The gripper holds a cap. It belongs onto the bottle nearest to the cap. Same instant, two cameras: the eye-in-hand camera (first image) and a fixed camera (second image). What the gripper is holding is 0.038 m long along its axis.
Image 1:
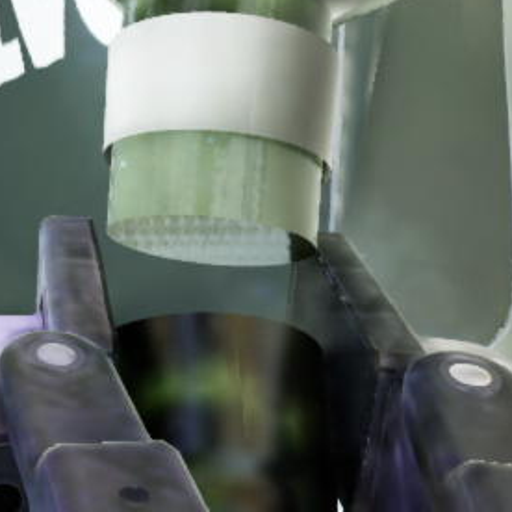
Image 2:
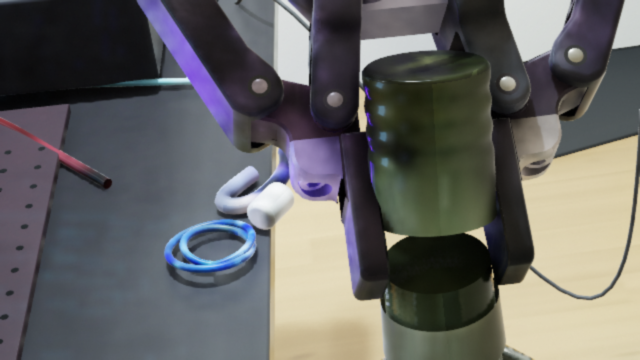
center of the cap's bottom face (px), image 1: [201, 361]
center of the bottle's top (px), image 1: [209, 242]
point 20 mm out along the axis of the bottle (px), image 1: [198, 397]
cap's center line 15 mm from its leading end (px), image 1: [208, 478]
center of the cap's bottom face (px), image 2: [434, 215]
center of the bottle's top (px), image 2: [436, 261]
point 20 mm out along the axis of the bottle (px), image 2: [429, 194]
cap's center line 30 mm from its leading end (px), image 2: [427, 96]
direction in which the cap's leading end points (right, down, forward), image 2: [0.08, 0.95, 0.30]
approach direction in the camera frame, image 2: [0.12, 0.83, 0.54]
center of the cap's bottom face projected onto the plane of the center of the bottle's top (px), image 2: [439, 265]
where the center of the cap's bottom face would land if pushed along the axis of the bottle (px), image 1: [209, 245]

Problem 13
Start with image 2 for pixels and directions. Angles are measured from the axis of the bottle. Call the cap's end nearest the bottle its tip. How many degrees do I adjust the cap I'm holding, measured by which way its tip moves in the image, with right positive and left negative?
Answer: 2.2°

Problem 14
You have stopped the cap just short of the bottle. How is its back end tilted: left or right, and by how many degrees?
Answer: Right, 2.2°

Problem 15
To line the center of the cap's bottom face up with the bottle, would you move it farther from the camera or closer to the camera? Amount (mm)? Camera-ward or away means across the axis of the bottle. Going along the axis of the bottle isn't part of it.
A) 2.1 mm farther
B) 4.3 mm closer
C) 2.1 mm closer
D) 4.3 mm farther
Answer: A

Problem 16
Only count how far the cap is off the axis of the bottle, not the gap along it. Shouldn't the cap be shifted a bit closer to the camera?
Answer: No

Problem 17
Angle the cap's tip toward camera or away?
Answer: away

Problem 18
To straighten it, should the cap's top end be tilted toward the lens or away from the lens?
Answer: Toward the lens, 15.5 degrees.
